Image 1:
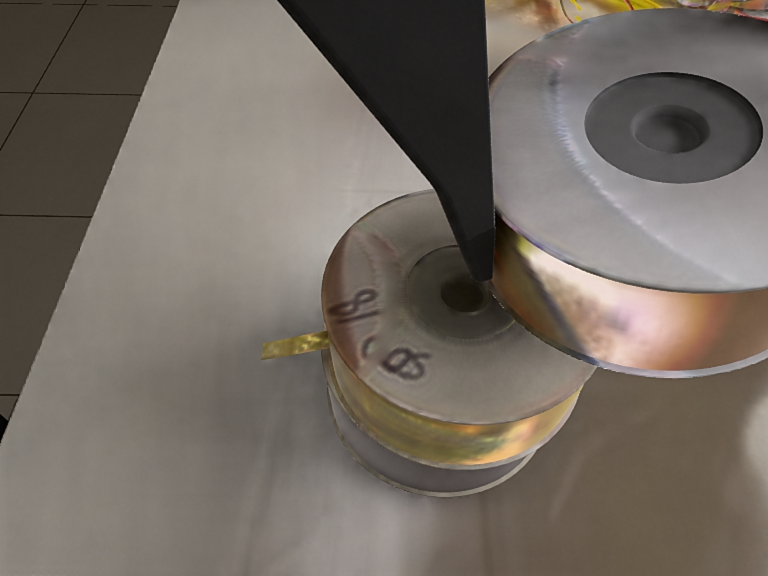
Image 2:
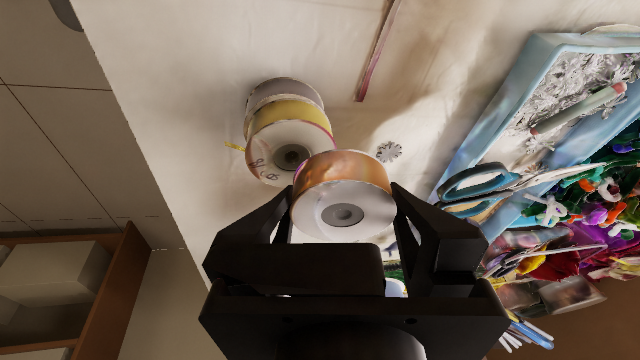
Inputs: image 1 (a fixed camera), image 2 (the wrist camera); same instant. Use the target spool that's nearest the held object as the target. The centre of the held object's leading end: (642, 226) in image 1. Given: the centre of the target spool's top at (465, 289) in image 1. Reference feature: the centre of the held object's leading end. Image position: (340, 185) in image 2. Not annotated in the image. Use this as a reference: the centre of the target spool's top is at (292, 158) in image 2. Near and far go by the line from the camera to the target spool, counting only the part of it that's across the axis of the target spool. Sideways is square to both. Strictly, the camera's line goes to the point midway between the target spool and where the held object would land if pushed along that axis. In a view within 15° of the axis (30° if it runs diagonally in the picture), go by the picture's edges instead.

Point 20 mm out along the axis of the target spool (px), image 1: (475, 233)
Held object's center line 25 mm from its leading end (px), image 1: (668, 130)
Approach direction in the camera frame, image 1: [-0.01, 0.60, 0.80]
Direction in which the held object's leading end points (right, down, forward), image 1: [0.15, 0.58, 0.80]
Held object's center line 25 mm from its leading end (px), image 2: (342, 213)
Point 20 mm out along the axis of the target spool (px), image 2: (294, 177)
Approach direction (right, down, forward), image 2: [-0.14, -0.74, 0.66]
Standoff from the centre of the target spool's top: 25.6 mm
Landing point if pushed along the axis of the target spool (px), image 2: (334, 160)
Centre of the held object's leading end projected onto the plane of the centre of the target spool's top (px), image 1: (605, 299)

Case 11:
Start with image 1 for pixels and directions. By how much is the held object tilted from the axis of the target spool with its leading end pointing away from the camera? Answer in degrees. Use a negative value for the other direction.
4

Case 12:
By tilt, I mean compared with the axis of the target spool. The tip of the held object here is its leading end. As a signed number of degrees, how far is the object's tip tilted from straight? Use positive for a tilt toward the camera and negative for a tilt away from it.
-4°

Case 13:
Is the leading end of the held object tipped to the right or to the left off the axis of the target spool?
Right

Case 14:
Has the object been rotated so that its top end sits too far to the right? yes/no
no

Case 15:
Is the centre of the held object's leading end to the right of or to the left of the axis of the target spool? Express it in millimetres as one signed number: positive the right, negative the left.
31.5

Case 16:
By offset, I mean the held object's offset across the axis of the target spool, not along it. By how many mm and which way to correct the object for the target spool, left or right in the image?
31.5 mm left
